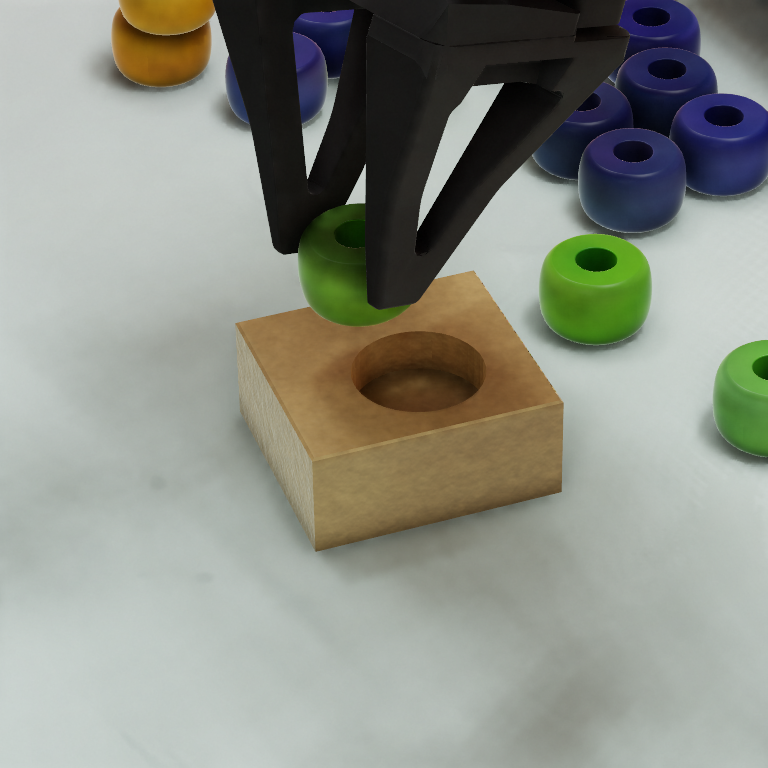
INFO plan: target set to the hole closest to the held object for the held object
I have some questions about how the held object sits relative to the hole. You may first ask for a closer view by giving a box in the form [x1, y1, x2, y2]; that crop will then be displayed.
[110, 70, 570, 530]
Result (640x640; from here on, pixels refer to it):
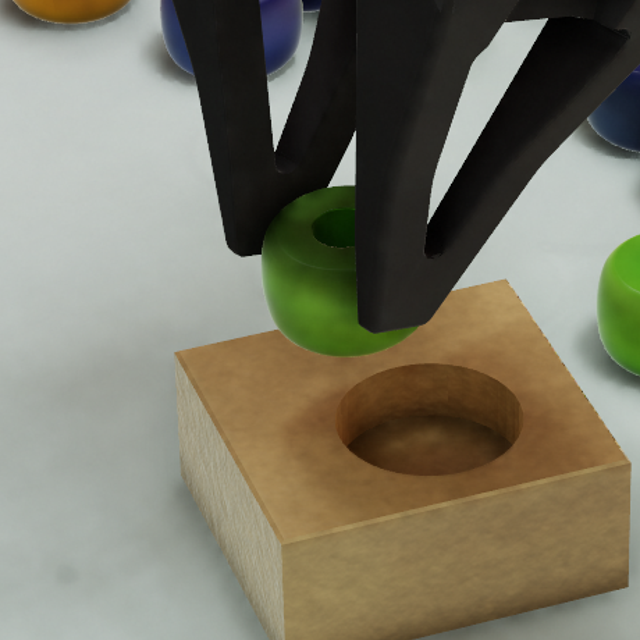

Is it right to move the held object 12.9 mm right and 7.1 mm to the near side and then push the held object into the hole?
No. Tilt the held object's top 2° right and 4° to the far side, pivoting on its lower end. Then make that move, and push it straight in.

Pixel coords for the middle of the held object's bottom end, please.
[350, 314]

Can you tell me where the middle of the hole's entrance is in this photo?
[429, 418]

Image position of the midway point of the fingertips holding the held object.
[326, 287]

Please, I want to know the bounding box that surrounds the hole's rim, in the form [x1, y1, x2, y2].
[335, 363, 523, 475]

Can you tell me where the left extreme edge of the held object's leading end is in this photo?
[274, 318]

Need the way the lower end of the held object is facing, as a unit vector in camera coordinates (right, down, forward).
[0.06, 0.76, 0.65]

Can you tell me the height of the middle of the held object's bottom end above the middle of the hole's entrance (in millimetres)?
17.0

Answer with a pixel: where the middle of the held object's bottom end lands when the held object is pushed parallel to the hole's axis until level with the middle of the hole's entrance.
[352, 395]
